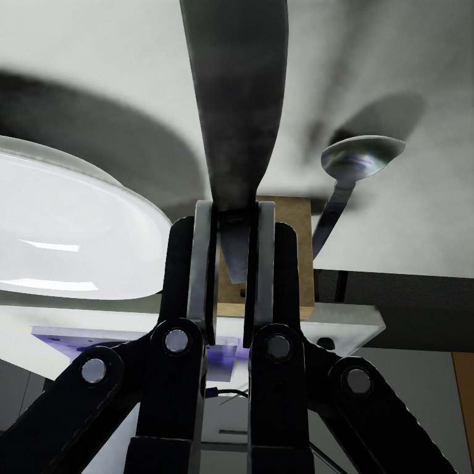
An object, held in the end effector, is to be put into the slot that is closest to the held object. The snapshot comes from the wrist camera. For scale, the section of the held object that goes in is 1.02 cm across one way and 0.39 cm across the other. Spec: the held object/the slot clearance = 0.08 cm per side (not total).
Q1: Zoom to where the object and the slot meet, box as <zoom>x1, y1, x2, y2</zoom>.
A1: <zoom>180, 230, 280, 330</zoom>
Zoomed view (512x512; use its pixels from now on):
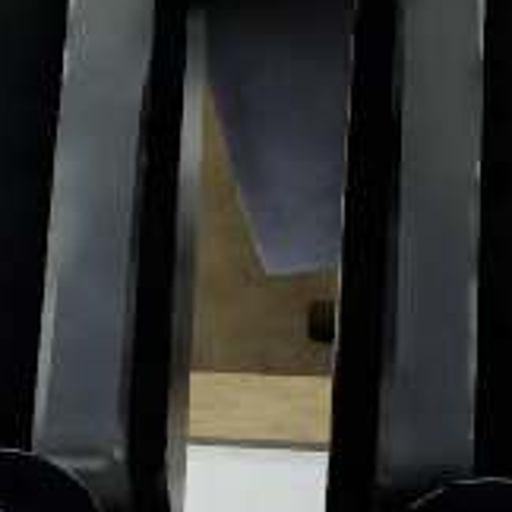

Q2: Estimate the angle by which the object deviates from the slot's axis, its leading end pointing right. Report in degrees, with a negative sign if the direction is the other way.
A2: 1

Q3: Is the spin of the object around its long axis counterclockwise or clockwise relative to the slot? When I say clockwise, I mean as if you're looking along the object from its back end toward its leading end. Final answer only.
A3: Counterclockwise

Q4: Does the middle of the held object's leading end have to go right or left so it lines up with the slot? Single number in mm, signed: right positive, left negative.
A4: 7

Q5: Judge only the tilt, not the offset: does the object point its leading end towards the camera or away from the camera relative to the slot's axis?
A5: Away

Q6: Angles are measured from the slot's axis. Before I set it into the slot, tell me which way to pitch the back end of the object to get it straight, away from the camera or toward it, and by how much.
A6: Away from the camera by 11°

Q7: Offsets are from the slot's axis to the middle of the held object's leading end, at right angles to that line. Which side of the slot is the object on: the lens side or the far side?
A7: the far side
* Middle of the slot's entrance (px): [358, 325]
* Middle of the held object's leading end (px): [305, 256]
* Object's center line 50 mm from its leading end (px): [298, 150]
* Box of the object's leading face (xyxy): [263, 234, 347, 276]
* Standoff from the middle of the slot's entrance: 18 mm
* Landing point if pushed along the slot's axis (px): [302, 313]
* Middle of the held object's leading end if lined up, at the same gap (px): [365, 269]
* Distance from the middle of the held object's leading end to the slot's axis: 7 mm
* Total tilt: 11 degrees
